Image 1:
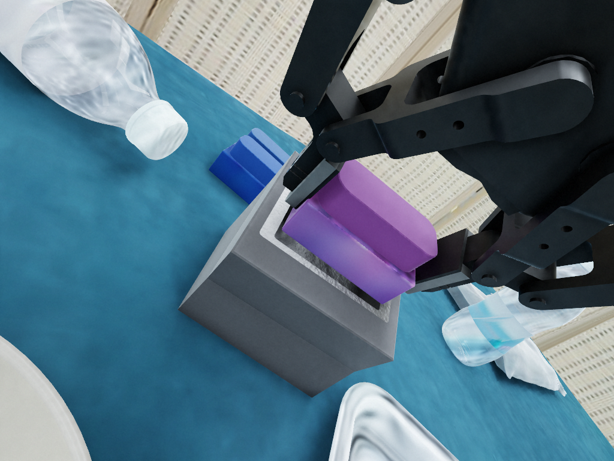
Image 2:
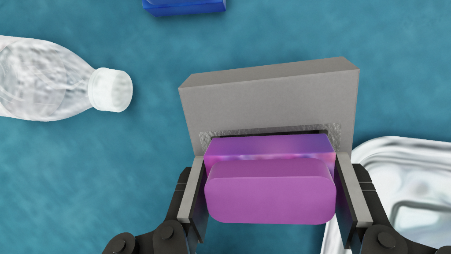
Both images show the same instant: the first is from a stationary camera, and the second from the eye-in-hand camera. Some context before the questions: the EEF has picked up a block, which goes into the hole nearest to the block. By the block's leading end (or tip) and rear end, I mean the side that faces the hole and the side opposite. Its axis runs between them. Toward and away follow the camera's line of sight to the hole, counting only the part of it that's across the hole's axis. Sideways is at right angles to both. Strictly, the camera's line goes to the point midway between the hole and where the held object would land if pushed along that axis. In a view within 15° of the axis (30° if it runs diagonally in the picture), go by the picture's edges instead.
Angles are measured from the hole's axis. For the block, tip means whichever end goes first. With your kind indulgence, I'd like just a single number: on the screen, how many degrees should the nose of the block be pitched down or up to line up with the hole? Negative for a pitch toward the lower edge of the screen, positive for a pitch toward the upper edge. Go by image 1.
+2°
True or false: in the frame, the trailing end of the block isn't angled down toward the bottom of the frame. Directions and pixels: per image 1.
True
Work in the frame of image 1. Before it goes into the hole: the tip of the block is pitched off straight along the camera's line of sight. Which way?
Toward the lens
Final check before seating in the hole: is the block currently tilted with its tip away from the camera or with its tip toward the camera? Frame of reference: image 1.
It is tilted with its tip 4° toward the camera.
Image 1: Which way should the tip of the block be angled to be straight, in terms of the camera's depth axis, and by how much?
Away from the camera, 4°
